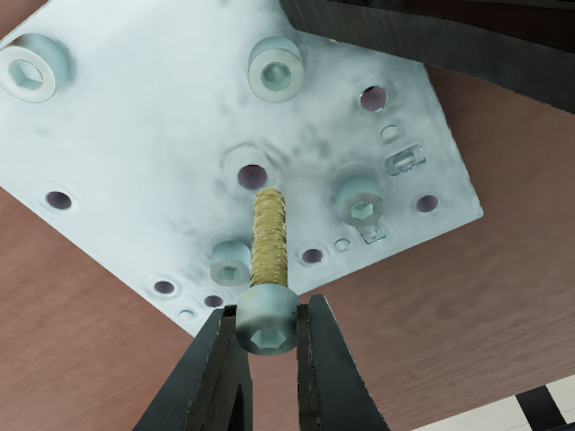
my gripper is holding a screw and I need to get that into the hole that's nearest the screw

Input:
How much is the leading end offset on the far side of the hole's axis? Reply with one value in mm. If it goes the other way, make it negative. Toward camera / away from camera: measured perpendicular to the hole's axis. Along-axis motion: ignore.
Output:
-0.5
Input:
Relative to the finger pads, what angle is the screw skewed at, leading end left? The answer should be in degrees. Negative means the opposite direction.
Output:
0
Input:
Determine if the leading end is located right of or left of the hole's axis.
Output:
Right
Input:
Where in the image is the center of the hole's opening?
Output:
x=252, y=177
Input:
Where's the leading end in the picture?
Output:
x=270, y=196
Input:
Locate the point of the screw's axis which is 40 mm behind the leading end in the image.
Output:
x=269, y=322
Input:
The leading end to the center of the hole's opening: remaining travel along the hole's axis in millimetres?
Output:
9.5 mm
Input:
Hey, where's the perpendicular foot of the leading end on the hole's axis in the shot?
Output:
x=251, y=197
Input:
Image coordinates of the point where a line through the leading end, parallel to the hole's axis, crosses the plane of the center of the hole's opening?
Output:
x=270, y=176
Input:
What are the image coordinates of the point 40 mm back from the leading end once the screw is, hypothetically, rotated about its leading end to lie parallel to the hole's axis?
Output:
x=272, y=322
